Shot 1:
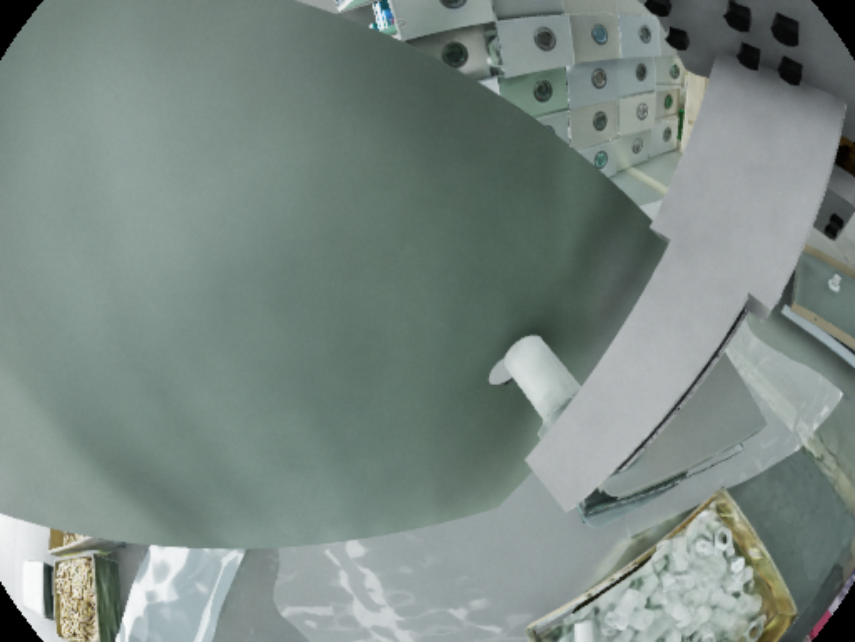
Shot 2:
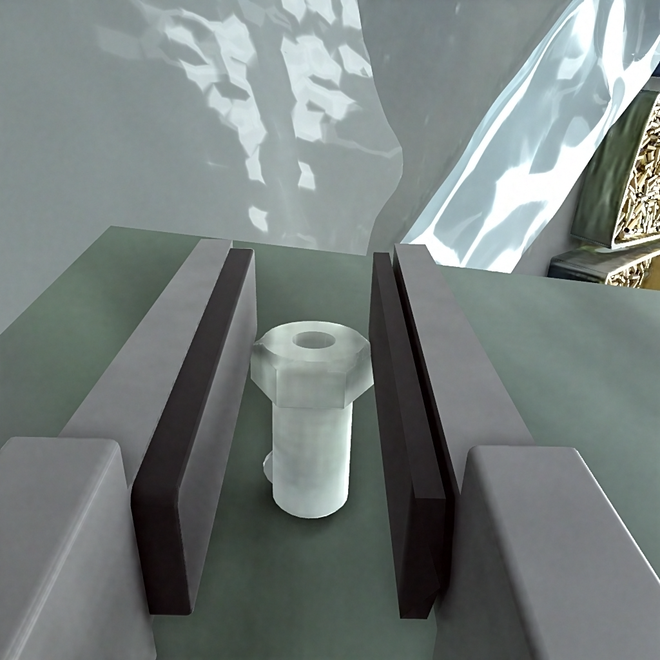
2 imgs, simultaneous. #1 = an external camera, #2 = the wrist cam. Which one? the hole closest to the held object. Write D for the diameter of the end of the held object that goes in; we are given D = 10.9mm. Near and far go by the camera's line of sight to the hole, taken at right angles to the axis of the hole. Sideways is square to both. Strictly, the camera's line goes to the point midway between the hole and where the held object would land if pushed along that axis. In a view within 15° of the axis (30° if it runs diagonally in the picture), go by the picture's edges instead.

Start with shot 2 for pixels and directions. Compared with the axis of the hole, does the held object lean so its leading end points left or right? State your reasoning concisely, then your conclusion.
Leading end at [310, 496]
20 mm back along its center line: [313, 374]
If it were straight, that would be at [325, 384]
The difference has a component of 13.5 px left
At about 7.54 px/mm, that's 13.5 / 7.54 = 1.8 mm
Its tail end leans asin(1.8 / 20) = 5° that way, so its leading end points right
Answer: Right
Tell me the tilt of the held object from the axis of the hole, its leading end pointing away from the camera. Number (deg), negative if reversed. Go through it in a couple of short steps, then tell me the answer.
If it were straight, the held object would be seen about 45° from end-on
It's seen about 52° from end-on
Its tail end leans 52 - 45 = 7° farther from the camera, so its leading end points closer to the camera
Answer: -7
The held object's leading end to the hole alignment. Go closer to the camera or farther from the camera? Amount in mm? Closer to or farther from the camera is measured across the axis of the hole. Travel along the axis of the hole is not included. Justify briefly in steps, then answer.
Shot 2: leading end at [310, 496], hole at [298, 467]
Shot 1: leading end at [521, 350], hole at [507, 370]
Let g be the gap along the axis, d the offset away from shot 2's camera, and s the offset to the right in shot 2
s ≈ 2.3 mm
In shot 2 it looks -3.9 mm out along the axis: 0.74 g + 0.68 d - 0.01 s = -3.9
In shot 1 it looks 5.7 mm across the axis (right is positive): -0.88 d - 0.48 s = 5.7
Solving: g = 1.9 mm, d = -7.7 mm
Answer: 7.7 mm farther
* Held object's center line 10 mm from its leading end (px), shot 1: [545, 381]
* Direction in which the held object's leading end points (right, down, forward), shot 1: [-0.41, -0.66, 0.63]
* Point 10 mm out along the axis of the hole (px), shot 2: [304, 418]
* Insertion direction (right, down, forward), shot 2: [-0.12, 0.86, 0.49]
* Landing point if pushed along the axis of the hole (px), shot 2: [308, 505]
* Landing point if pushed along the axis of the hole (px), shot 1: [517, 345]
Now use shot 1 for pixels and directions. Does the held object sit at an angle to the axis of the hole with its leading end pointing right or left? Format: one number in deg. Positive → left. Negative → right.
-4
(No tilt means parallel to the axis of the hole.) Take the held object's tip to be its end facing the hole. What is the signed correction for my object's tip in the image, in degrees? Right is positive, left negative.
-4°
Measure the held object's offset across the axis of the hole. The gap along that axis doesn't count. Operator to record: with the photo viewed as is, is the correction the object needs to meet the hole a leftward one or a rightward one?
Leftward
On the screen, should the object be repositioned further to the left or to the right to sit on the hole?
It should be repositioned further to the left.
